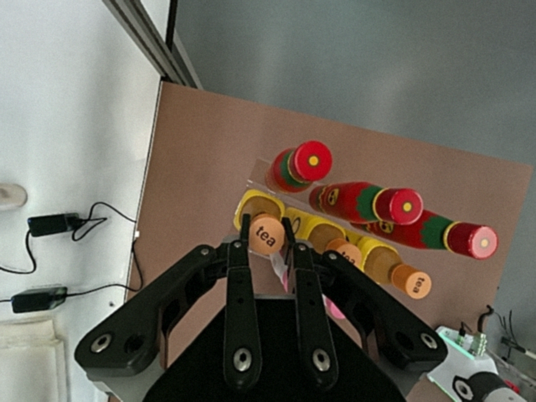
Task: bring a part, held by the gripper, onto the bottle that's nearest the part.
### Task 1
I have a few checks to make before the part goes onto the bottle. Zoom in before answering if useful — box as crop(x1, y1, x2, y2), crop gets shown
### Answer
crop(210, 170, 310, 270)
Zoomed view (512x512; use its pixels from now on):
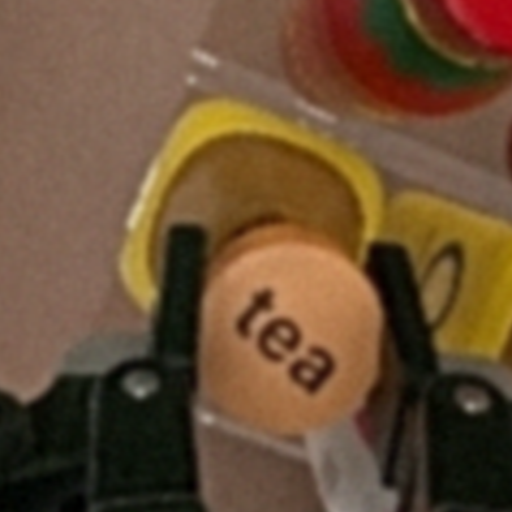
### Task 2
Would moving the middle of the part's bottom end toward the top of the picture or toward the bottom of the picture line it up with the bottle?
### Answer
up
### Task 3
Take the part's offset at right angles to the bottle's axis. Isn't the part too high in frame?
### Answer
No
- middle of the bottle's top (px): (269, 276)
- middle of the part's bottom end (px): (281, 309)
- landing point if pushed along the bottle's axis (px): (277, 297)
